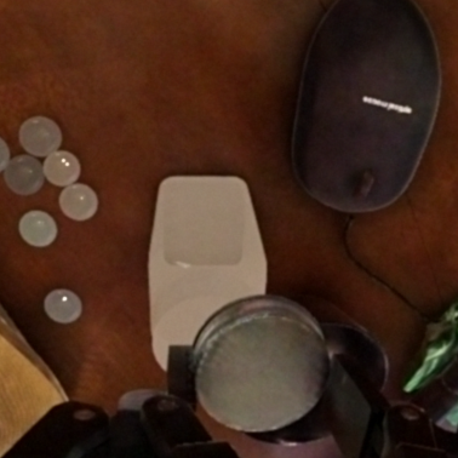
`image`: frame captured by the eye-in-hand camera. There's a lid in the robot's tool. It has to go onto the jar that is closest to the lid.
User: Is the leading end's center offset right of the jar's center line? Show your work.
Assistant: Leading end at (257, 357), jar at (208, 343)
Gap along the axis ≈ 8.9 mm
Pushed straight on, it lands at (255, 340)
Its miss has a component of 47.0 px right
Scale that way ≈ 3.01 px/mm
Offset = 47.0 / 3.01 = 15.6 mm
Answer: yes
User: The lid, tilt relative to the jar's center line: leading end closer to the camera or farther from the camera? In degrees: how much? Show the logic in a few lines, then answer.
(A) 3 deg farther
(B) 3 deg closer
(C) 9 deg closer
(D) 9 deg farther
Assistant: If it were straight, the lid would be seen about 41° from end-on
It's seen about 32° from end-on
Its tail end leans 41 - 32 = 9° closer to the camera, so its leading end points farther from the camera
Answer: D
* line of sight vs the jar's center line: 39 deg
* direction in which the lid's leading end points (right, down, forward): [0.02, -0.49, 0.87]
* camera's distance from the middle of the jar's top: 18.0 cm
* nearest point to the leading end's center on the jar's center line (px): (209, 361)
